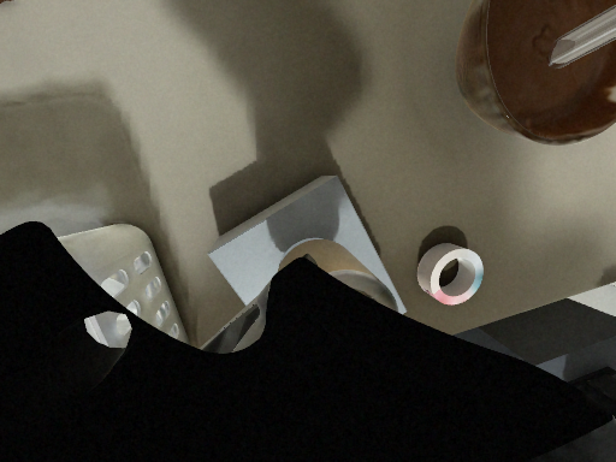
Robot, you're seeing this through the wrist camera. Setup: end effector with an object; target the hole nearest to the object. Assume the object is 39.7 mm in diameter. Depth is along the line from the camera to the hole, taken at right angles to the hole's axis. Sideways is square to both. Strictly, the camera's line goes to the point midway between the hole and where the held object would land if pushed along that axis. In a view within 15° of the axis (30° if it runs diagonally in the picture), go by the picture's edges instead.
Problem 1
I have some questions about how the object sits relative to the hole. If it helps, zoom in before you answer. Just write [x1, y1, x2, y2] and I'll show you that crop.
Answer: [240, 210, 400, 370]
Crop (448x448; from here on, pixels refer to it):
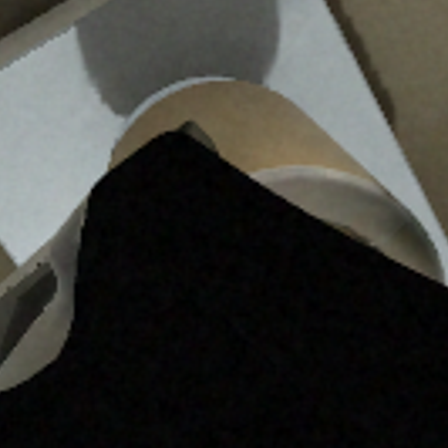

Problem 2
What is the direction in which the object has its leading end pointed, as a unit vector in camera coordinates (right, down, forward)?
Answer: [-0.15, -0.21, 0.97]

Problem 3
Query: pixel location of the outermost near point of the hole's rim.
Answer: (161, 89)

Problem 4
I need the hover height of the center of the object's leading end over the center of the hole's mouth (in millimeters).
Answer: 26.2

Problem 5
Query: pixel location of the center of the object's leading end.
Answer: (220, 193)

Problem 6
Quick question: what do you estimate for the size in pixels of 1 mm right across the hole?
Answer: 4.8

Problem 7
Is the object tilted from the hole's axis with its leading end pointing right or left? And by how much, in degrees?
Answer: 2° right

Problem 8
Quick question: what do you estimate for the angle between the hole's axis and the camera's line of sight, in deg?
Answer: 24

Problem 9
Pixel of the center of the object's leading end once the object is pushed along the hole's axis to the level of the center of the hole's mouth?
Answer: (193, 143)

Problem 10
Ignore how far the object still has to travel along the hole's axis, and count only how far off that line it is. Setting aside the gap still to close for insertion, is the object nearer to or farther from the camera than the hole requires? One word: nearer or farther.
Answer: nearer

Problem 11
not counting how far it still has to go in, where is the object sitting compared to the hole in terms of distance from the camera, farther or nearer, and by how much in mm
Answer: nearer, 7.2 mm

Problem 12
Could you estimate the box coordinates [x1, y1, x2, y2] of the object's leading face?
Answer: [103, 80, 332, 298]

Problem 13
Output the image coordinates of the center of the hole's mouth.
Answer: (207, 172)

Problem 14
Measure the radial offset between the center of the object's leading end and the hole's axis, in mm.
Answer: 7.2
